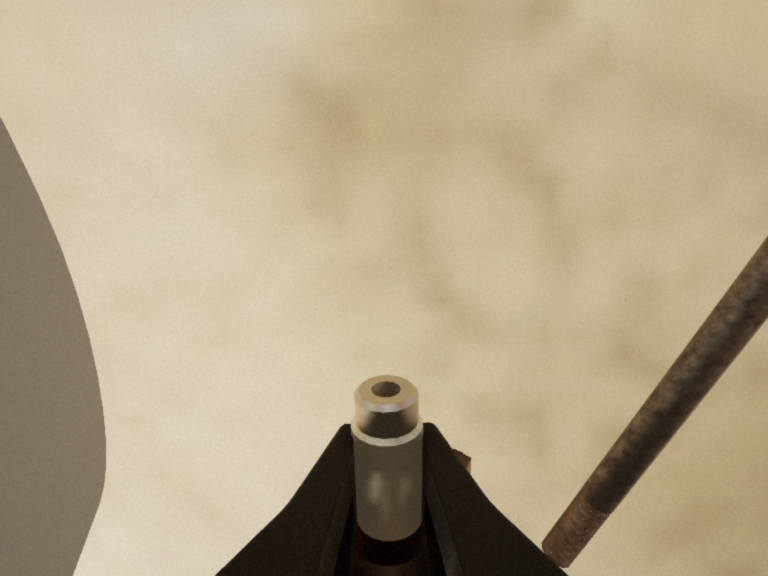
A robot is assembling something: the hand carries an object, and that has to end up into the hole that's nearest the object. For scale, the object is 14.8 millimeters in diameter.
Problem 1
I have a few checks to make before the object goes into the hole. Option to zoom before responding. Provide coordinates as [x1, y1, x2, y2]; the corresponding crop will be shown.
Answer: [200, 246, 530, 576]
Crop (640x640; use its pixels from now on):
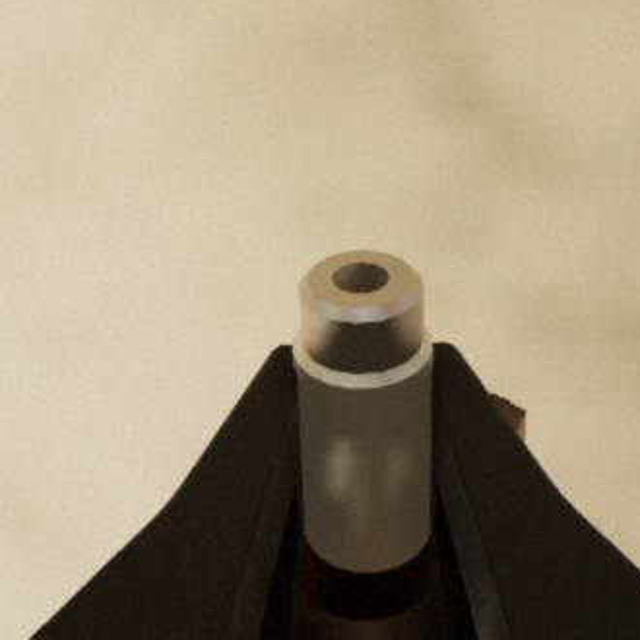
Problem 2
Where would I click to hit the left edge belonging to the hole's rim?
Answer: [290, 555]
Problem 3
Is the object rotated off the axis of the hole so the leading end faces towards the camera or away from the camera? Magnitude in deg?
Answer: 0°
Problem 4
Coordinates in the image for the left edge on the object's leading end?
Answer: [307, 533]
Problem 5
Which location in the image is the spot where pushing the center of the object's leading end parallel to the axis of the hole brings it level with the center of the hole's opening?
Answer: [368, 540]
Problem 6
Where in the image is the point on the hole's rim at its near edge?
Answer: [365, 621]
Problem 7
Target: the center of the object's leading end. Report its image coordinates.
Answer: [368, 531]
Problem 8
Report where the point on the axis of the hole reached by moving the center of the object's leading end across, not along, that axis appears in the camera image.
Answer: [365, 546]
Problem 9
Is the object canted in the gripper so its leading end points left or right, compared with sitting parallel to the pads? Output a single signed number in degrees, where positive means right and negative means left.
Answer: 1
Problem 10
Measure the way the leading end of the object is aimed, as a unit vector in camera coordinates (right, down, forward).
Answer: [0.03, 0.94, 0.34]
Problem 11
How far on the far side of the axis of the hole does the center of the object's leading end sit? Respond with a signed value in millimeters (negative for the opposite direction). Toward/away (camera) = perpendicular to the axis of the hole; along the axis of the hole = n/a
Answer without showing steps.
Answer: 2.0
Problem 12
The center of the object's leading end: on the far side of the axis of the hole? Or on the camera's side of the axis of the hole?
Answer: far side
